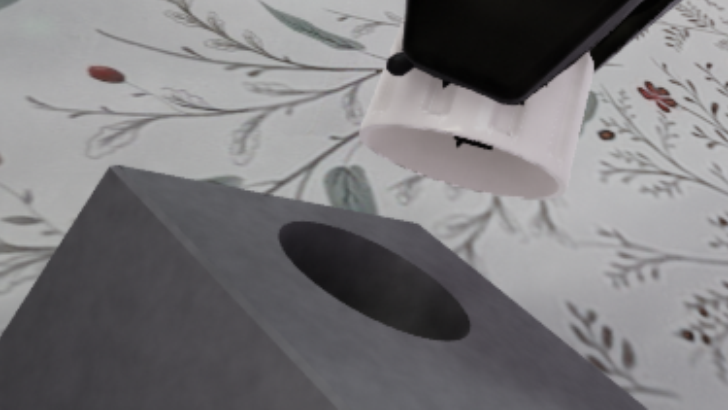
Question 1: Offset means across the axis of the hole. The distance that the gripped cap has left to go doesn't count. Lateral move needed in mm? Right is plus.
-1.9 mm
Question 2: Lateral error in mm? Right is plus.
1.9 mm
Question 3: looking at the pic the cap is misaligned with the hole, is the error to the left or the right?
to the right
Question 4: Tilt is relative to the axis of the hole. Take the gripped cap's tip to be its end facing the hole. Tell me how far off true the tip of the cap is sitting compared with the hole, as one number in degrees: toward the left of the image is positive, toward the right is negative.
-14°
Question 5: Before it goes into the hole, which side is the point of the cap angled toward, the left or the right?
It's angled toward the right.
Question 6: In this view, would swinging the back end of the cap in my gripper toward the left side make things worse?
Yes
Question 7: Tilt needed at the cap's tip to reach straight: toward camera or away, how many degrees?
Away, 23°
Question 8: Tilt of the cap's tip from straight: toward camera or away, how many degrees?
Toward, 23°
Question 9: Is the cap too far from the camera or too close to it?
Too close to the camera, by 4.0 mm.
